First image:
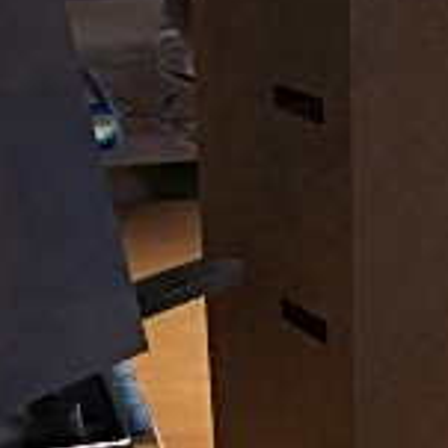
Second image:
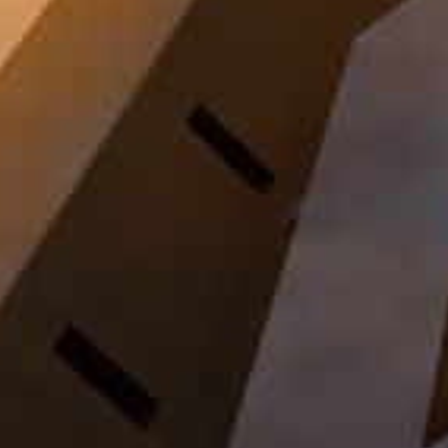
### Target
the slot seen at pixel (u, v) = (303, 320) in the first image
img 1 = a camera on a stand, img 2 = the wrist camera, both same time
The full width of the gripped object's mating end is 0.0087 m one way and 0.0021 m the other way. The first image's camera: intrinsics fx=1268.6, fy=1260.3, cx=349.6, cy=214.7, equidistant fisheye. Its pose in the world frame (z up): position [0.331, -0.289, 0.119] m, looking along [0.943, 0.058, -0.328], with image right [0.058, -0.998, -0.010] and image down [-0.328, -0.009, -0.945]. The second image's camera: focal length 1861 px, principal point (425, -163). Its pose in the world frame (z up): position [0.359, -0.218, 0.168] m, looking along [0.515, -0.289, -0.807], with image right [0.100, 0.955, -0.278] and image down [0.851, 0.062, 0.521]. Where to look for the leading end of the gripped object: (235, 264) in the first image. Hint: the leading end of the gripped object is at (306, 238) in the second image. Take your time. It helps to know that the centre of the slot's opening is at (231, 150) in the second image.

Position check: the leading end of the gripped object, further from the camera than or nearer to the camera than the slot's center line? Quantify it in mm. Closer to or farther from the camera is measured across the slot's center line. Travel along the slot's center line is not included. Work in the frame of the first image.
further, 5 mm
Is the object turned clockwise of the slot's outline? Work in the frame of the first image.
No.
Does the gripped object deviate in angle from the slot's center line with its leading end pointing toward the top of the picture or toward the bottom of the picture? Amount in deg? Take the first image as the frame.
up, 6 degrees
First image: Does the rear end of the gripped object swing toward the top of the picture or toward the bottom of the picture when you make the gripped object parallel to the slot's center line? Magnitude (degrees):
up, 6 degrees
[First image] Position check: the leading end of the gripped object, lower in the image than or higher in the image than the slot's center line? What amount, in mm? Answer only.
higher, 8 mm
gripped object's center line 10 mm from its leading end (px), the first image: (158, 292)
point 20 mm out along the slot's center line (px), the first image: (141, 365)
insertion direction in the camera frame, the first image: [0.82, -0.20, 0.54]
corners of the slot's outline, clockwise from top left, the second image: (198, 101), (277, 177), (265, 199), (185, 123)
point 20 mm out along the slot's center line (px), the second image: (395, 47)
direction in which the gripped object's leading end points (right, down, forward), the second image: [-0.69, 0.55, 0.47]
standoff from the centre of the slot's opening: 4 mm
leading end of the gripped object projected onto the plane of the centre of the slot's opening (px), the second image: (275, 256)
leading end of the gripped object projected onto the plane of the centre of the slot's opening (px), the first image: (265, 256)
